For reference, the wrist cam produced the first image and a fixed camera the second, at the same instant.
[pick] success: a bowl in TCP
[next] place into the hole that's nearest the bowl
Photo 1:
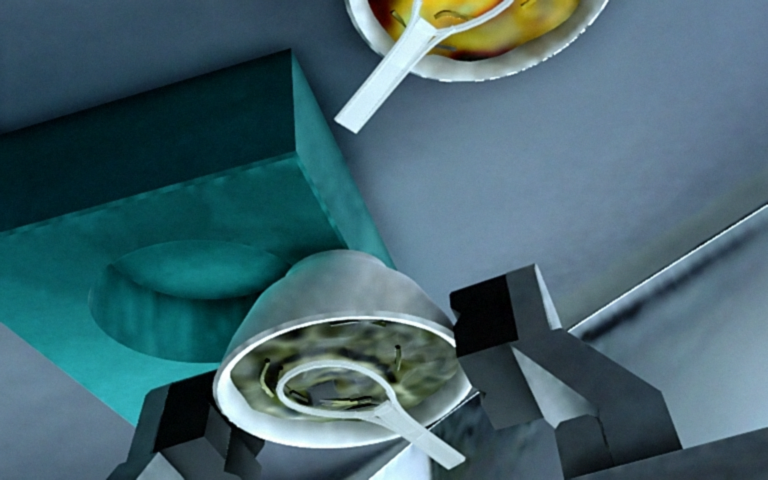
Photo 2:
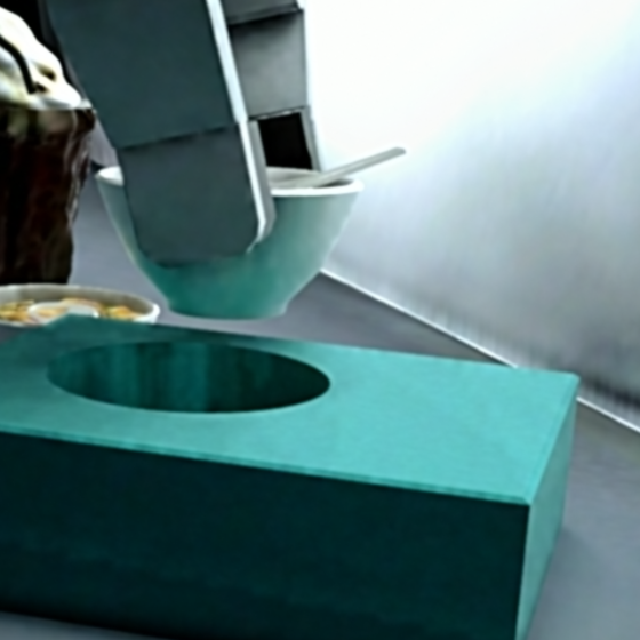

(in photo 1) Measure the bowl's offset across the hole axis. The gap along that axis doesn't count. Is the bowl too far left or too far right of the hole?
right
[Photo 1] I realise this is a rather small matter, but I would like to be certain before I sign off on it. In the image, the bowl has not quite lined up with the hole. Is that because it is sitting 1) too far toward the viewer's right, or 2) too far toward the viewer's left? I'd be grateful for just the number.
1
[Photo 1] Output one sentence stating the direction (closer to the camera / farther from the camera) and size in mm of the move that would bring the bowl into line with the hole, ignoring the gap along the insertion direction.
Move it 13.3 mm farther from the camera.
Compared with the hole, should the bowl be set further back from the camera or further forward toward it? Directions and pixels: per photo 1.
Further back
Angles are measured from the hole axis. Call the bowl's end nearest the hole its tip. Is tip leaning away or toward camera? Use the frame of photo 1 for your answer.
away
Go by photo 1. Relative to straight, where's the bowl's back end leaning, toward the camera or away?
It's leaning toward the camera.
